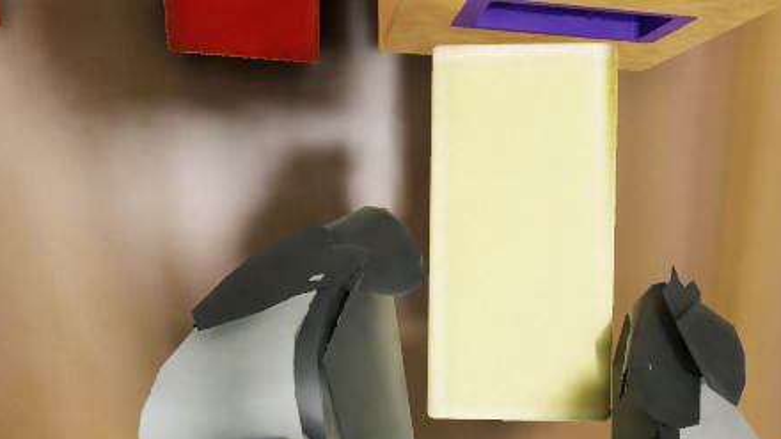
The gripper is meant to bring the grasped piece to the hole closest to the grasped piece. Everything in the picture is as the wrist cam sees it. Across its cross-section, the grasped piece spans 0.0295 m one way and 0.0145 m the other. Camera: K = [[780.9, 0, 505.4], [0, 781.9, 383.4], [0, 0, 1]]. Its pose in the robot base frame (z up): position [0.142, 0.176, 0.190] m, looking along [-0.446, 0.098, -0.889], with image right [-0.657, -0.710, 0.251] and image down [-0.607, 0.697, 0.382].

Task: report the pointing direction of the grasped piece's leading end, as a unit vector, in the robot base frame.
[0.61, -0.71, -0.35]
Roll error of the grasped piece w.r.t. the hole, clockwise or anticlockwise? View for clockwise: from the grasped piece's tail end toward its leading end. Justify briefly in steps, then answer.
Across its leading end, its midline runs from (439, 60) to (616, 58)
Matched to the hole, that would run from (439, 49) to (609, 68)
So it's rolled about 19° anticlockwise
=> Anticlockwise
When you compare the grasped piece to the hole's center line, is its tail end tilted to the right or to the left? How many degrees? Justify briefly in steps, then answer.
Leading end at (526, 59)
50 mm back along its center line: (521, 359)
If it were straight, that would be at (519, 355)
The difference has a component of 3.0 px to the right
At about 5.75 px/mm, that's 3.0 / 5.75 = 0.5 mm
Its tail end leans asin(0.5 / 50) = 1° that way, so its leading end points to the left
=> 1 degree right
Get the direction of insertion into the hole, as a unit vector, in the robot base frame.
[0.67, -0.72, -0.20]
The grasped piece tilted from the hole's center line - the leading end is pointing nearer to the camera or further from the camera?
Further
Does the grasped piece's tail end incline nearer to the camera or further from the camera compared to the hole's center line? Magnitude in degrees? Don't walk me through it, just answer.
9 degrees nearer
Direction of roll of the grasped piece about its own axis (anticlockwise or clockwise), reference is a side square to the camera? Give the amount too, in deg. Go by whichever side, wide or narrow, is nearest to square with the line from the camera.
4 degrees anticlockwise
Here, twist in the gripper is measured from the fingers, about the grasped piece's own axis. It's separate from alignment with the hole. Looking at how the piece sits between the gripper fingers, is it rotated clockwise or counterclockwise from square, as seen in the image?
Counterclockwise
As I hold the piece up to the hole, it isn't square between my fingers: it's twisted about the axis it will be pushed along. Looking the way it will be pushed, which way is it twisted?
Counterclockwise
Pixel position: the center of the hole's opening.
(570, 22)
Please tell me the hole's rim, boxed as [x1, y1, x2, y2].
[471, 0, 675, 40]
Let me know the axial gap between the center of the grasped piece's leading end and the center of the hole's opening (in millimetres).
5.9
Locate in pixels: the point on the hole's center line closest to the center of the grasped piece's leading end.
(569, 59)
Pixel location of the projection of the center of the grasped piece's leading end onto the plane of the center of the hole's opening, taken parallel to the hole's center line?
(527, 21)
